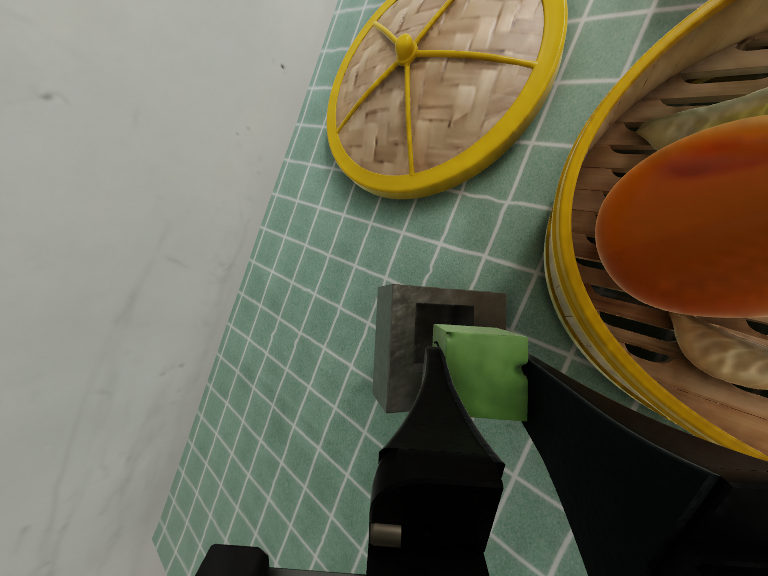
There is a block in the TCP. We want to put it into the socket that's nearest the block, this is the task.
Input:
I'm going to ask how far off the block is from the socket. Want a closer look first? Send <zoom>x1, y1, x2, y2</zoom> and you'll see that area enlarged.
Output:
<zoom>370, 260, 540, 430</zoom>
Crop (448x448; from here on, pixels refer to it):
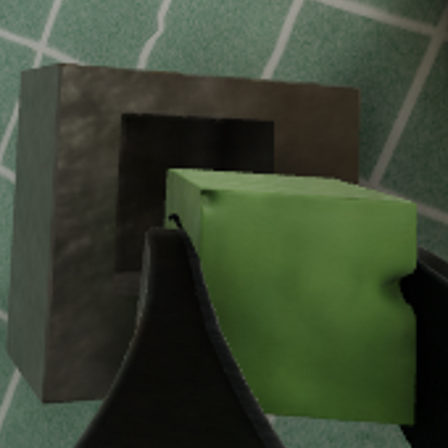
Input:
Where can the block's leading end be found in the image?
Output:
(247, 258)
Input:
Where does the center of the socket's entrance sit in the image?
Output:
(199, 204)
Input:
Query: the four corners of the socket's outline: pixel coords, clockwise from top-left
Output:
(120, 111), (276, 120), (271, 292), (113, 297)
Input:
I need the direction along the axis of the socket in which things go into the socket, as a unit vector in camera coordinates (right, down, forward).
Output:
[-0.29, 0.05, 0.96]
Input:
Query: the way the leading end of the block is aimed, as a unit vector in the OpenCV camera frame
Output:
[0.01, 0.05, 1.00]
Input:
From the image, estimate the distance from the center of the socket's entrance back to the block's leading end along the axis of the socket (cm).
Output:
0.8 cm
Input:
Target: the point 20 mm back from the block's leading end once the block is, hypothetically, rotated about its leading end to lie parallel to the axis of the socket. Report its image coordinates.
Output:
(317, 284)
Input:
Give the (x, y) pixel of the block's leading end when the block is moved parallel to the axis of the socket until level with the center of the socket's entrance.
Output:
(224, 249)
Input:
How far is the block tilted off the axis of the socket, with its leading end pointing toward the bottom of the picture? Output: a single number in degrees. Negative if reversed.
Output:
-5.8
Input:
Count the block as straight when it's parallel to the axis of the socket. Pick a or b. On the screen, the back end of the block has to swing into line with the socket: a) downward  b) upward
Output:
b
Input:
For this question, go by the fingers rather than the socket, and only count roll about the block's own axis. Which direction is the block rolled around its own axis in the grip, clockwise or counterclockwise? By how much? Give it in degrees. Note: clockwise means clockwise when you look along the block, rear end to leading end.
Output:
clockwise, 0.6°
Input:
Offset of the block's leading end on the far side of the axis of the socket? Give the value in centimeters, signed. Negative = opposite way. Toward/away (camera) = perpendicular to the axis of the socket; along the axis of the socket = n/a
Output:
0.9
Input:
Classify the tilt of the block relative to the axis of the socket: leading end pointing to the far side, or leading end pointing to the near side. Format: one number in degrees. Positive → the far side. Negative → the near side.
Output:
16.6
